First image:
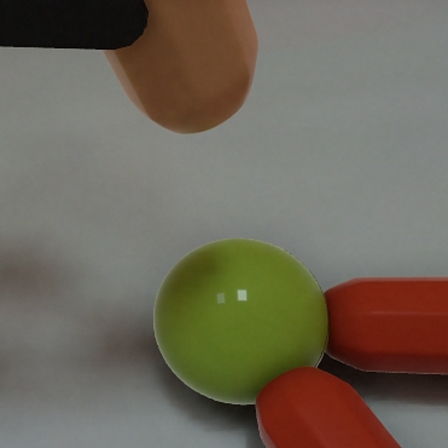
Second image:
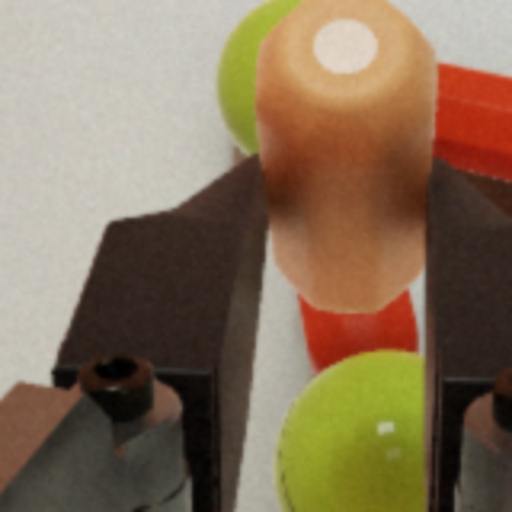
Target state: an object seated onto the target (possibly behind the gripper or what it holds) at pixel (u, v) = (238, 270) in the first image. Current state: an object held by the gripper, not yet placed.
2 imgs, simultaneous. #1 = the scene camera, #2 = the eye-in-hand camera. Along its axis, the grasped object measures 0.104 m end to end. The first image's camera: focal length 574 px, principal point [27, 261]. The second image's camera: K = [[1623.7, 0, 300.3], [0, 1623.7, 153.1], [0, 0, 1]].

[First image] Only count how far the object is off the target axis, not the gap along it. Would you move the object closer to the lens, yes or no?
Yes

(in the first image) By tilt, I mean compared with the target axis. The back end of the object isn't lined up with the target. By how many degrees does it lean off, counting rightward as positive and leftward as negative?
-16.7°

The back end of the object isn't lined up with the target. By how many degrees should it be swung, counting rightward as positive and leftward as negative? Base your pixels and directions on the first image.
+16.7°

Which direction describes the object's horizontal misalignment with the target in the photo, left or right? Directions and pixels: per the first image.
Right
